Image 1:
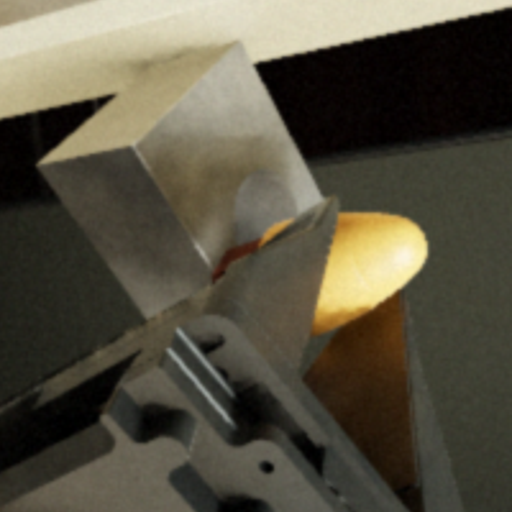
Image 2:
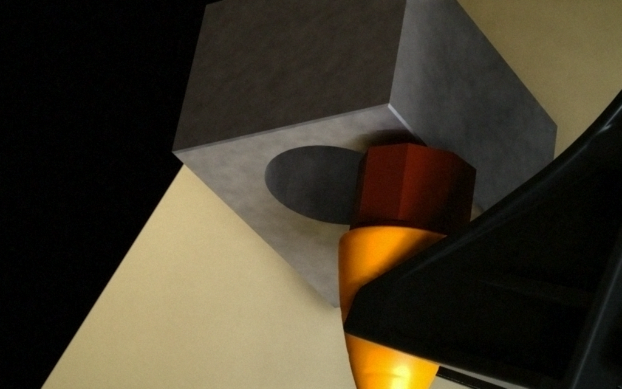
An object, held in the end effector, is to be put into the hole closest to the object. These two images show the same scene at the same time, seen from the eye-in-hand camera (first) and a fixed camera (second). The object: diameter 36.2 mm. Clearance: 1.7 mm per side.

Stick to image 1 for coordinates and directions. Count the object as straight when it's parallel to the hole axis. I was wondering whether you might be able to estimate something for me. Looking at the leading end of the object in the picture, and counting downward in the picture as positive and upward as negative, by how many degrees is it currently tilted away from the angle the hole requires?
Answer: +13°
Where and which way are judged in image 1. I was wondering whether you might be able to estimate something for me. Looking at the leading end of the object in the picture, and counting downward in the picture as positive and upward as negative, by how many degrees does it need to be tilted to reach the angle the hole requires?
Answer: -13°
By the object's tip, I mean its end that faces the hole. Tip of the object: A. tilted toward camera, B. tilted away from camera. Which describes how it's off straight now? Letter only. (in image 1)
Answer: B
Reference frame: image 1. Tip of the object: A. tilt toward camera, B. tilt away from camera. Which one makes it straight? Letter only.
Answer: A
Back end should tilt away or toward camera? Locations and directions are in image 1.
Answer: away
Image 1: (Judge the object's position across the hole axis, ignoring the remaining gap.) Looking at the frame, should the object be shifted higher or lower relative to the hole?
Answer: Higher
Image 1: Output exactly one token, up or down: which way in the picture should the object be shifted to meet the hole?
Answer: up
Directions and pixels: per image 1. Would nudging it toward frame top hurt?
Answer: No
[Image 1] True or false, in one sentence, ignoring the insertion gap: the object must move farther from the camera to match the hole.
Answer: True, it must move farther from the camera.
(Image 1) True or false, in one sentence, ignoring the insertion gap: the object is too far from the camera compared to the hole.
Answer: False, it is not too far from the camera.
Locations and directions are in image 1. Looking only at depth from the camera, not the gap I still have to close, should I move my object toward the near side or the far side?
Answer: Toward the far side.
